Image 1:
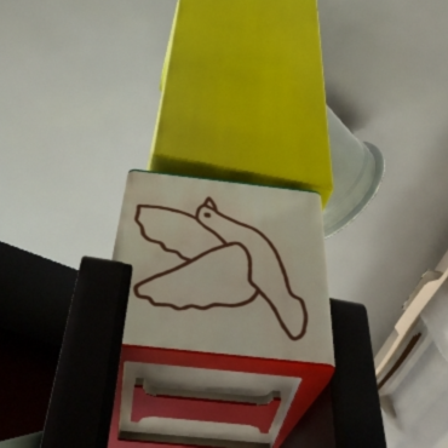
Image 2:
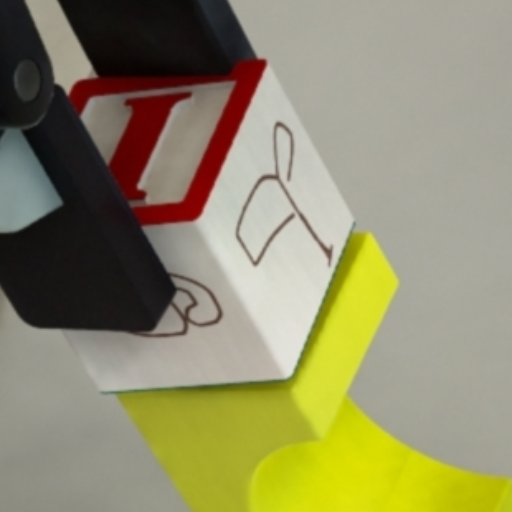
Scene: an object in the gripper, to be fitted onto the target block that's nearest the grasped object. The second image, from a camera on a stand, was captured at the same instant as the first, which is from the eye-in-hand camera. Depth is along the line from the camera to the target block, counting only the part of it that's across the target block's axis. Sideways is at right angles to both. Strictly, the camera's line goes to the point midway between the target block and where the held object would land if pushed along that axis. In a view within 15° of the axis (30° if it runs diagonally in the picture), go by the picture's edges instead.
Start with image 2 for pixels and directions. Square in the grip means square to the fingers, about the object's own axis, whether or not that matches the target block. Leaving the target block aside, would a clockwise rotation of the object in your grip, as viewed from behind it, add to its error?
No

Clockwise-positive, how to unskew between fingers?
+7°

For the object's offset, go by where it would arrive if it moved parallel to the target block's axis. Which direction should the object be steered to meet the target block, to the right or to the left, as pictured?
It should be steered to the right.

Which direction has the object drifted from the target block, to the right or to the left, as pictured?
It has drifted to the left.

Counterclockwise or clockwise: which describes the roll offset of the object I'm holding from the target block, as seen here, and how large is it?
Counterclockwise, 5°.

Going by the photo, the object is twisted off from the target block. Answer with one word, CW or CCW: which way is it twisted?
CCW

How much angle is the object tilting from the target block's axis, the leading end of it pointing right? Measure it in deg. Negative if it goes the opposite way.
0

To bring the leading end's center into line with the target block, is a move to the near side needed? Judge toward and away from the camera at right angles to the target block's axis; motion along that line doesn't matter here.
no

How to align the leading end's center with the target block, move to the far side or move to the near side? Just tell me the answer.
far side
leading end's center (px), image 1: (213, 240)
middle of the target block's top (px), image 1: (224, 231)
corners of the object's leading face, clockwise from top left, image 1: (128, 167), (322, 191), (284, 301), (120, 283)
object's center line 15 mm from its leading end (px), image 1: (209, 318)
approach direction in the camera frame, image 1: [0.02, -0.69, 0.72]
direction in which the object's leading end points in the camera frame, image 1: [0.02, -0.70, 0.72]
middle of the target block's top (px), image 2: (241, 309)
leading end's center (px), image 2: (228, 306)
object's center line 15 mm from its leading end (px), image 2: (181, 227)
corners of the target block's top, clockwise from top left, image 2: (193, 233), (373, 229), (292, 391), (108, 390)
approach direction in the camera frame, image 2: [0.39, 0.69, 0.61]
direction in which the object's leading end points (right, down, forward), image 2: [0.39, 0.70, 0.61]
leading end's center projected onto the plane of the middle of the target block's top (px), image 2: (235, 319)
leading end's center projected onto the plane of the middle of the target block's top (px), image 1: (214, 229)

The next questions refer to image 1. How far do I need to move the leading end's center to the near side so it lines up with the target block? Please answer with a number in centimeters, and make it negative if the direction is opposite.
-0.04
